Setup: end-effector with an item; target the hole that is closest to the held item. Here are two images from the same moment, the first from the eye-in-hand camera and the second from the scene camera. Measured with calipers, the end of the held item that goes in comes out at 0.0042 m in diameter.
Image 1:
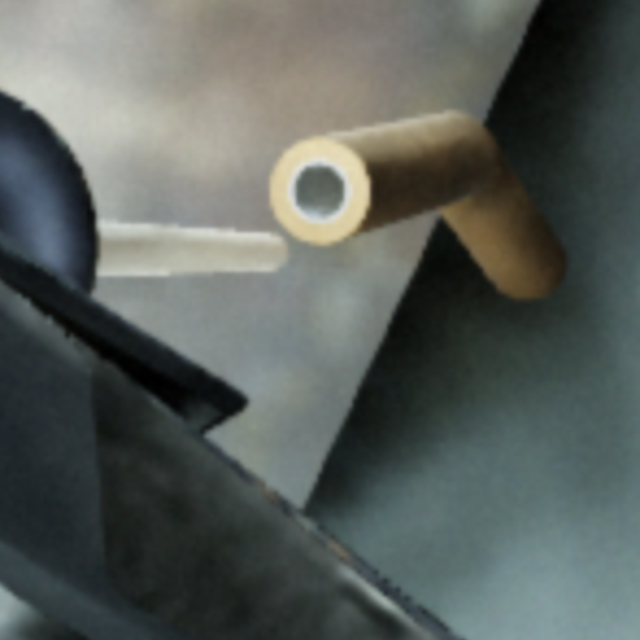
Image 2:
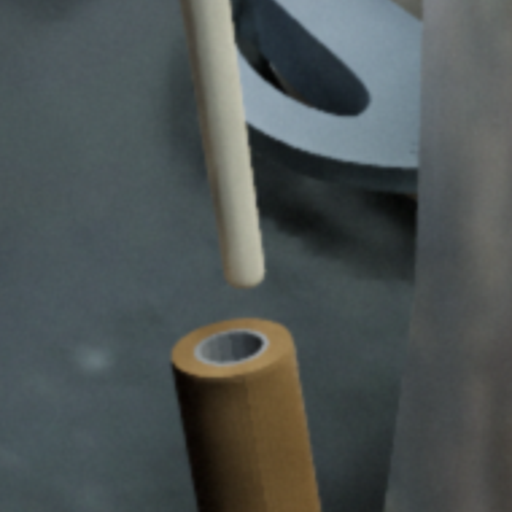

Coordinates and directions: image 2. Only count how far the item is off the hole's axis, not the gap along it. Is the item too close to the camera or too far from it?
Too far

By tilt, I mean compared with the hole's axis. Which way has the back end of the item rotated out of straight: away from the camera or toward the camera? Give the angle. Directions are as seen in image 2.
Toward the camera, 6°

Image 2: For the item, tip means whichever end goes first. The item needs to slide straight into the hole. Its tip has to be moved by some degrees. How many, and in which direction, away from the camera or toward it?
6 degrees, toward the camera.

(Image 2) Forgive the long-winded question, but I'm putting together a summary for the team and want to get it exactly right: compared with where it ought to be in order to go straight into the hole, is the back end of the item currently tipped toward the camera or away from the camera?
Toward

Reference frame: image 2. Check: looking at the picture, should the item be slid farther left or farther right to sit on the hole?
Farther left

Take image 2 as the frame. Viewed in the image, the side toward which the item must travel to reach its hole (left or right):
Left
